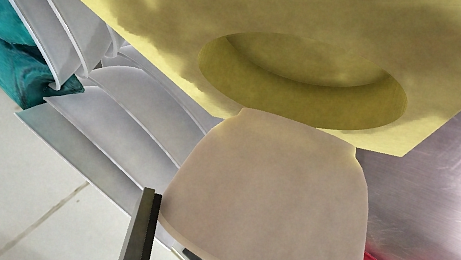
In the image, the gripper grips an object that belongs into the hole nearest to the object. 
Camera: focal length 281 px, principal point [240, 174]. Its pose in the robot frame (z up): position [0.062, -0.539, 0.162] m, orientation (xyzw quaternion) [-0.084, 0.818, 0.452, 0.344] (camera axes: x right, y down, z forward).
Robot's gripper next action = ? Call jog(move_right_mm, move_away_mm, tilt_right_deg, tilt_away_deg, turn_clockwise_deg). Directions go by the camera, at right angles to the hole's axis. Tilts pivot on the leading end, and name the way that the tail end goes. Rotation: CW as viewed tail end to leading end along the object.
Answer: jog(-5.1, -8.8, 5, -10, 0)
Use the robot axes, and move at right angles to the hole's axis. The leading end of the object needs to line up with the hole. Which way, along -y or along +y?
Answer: -y
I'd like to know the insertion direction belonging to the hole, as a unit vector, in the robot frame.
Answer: [0.24, -0.46, -0.86]
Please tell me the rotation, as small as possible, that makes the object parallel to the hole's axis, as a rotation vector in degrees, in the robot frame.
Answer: [7, -6, 5]
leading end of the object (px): [297, 128]
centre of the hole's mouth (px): [294, 94]
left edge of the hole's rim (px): [200, 71]
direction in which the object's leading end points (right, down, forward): [0.34, -0.93, -0.12]
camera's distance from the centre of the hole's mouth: 11.9 cm
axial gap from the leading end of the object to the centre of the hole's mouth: 10.8 mm
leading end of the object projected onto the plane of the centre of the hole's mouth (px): [304, 105]
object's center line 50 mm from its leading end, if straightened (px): [264, 242]
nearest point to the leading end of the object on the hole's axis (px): [286, 120]
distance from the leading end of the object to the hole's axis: 10.2 mm
